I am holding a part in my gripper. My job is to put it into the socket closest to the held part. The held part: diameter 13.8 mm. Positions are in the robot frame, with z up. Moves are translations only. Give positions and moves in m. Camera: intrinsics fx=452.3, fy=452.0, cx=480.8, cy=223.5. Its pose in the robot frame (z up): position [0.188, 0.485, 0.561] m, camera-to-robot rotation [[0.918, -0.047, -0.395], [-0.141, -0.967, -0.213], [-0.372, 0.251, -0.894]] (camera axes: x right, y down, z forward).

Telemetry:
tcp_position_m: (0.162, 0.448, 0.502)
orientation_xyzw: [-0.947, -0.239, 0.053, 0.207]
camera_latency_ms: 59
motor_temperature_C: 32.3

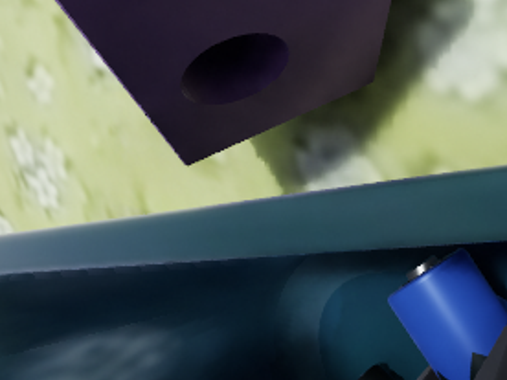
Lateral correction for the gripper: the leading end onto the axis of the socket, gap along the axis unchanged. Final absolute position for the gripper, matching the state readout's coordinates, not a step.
(0.161, 0.447, 0.509)
